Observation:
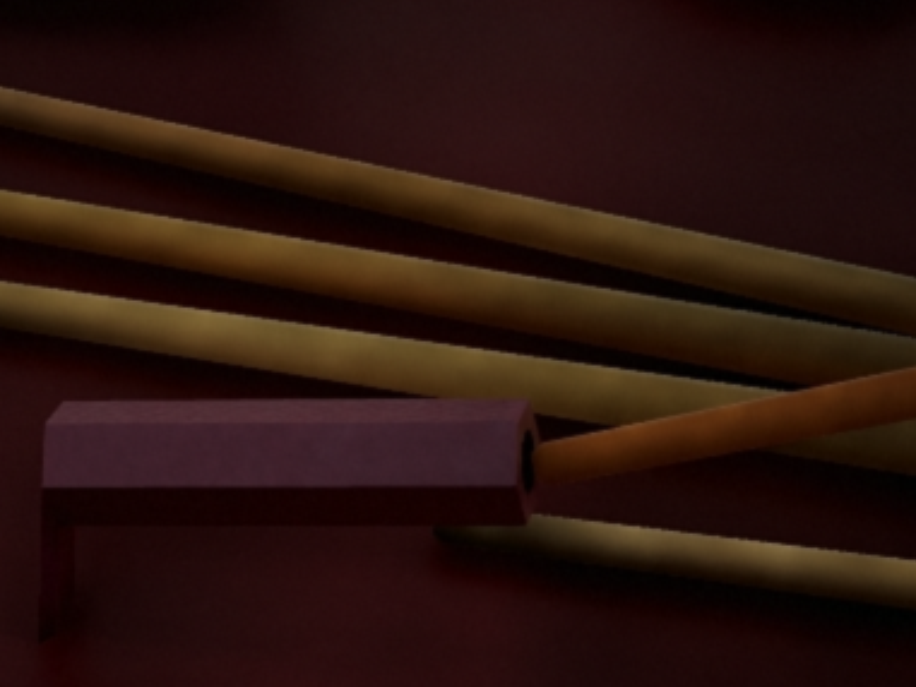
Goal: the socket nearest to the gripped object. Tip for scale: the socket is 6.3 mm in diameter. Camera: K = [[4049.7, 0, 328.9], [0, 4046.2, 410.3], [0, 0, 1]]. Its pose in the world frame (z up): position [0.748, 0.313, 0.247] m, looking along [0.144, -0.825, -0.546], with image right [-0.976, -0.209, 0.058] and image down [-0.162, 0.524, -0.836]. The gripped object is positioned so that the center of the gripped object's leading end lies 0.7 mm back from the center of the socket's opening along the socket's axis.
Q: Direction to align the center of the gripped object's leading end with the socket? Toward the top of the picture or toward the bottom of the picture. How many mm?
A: 0 mm

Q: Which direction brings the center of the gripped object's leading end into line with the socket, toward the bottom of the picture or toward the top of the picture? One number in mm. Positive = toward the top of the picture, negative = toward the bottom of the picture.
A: 0

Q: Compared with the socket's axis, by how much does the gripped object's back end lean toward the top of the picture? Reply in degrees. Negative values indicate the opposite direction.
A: 11

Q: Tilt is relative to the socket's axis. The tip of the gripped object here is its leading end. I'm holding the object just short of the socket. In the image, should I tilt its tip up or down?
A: Up

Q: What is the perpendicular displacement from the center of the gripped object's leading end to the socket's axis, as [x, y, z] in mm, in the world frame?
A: [0.1, 0.1, 0.6]

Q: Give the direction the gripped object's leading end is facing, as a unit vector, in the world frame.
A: [0.93, 0.08, -0.36]

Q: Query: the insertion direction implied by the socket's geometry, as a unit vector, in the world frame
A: [0.98, 0.00, -0.20]
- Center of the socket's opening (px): (528, 461)
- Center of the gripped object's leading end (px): (535, 466)
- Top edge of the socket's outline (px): (528, 428)
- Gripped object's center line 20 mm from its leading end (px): (735, 427)
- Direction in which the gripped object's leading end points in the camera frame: [-0.95, 0.19, 0.26]
